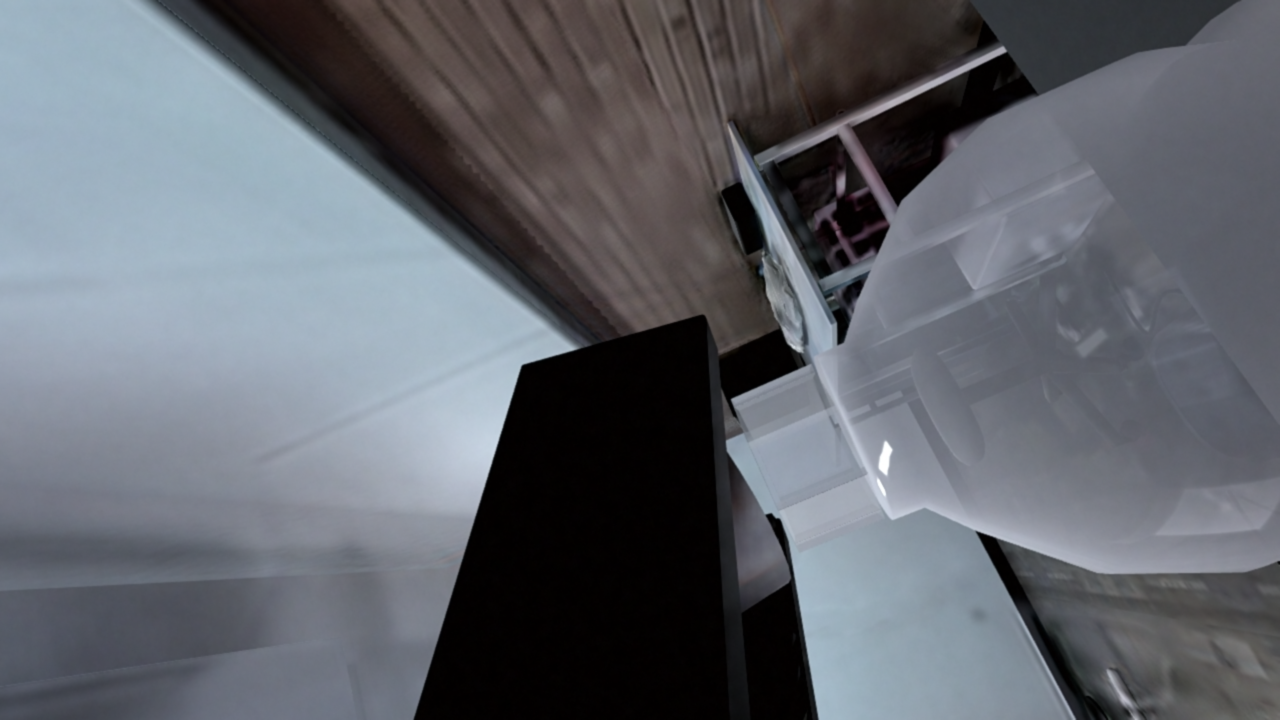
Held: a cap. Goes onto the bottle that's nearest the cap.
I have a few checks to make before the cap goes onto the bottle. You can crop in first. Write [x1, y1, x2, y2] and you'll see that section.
[540, 350, 840, 650]
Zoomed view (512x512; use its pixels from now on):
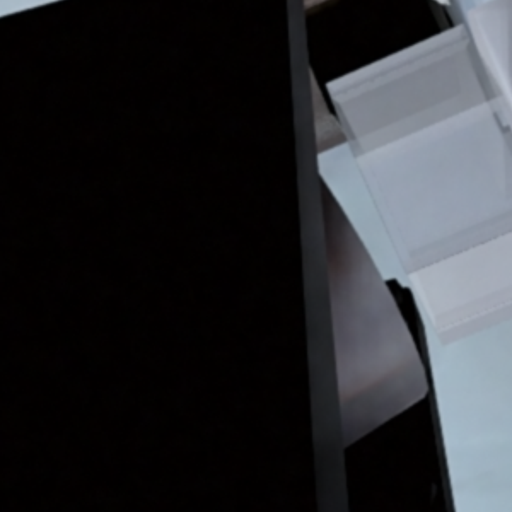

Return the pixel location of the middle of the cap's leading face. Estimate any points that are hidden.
(325, 235)

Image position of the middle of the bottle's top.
(384, 209)

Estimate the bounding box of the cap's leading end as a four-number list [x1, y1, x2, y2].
[234, 81, 428, 397]

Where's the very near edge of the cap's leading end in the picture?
(348, 218)

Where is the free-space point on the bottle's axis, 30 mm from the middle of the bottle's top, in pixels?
(92, 332)

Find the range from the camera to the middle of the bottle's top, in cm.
11.4 cm

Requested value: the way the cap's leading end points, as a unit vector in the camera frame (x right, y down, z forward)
[0.87, -0.48, 0.12]

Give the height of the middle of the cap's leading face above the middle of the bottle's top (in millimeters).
6 mm

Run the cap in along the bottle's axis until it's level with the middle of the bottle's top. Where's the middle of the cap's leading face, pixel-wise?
(382, 211)

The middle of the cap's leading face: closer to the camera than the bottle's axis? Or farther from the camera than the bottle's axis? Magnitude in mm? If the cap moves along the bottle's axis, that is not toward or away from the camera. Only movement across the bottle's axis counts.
Can't tell exactly from this view: probably between 11 mm closer and 4 mm farther. I'd look again from closer, or from another side.

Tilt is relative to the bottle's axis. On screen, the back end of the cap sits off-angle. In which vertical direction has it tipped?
Down

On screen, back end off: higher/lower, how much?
Lower, 8°

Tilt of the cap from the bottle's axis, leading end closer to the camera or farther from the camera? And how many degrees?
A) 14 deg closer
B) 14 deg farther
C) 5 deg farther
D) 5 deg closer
B

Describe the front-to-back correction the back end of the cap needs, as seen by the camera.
Leaning away from the camera
